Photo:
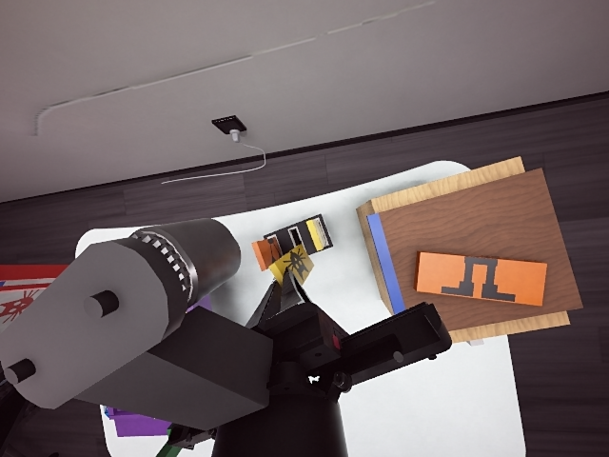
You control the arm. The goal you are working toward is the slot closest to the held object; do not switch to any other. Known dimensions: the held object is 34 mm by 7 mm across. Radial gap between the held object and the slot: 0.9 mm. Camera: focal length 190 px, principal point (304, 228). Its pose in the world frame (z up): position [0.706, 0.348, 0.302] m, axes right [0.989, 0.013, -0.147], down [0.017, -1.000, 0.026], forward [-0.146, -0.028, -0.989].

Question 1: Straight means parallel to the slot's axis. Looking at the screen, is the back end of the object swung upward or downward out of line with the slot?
downward
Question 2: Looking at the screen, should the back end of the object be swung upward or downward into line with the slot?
upward
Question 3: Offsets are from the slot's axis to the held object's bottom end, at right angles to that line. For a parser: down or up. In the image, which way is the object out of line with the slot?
down
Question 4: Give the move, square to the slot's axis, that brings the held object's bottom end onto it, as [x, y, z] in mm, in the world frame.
[-15.7, 17.0, 0.0]
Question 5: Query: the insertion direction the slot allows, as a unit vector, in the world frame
[0.00, 0.00, -1.00]
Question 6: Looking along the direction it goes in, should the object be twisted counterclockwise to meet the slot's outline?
No.
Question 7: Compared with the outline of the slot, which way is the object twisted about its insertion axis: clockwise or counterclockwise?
It's twisted counterclockwise.
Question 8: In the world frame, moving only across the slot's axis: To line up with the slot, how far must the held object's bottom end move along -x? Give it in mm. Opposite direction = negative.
16
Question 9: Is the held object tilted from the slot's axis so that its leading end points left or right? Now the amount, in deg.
5° right
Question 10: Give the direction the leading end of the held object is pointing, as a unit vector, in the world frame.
[0.08, 0.08, -0.99]
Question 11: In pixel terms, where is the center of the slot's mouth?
(297, 241)
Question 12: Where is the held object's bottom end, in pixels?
(305, 255)
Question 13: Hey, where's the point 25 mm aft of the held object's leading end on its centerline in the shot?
(301, 260)
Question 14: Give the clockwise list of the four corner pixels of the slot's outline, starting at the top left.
(289, 230), (295, 227), (305, 252), (298, 254)
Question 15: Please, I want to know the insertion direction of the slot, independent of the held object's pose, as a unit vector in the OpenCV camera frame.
[0.15, -0.03, 0.99]
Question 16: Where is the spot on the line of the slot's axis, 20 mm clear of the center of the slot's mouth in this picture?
(294, 242)
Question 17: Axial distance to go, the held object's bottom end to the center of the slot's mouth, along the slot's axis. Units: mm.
Hard to tell when looking along the axis: probably 15 to 44 mm. A side view would help.
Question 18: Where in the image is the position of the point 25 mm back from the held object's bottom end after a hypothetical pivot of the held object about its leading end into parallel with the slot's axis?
(302, 259)
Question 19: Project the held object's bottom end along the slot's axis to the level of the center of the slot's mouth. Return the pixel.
(307, 253)
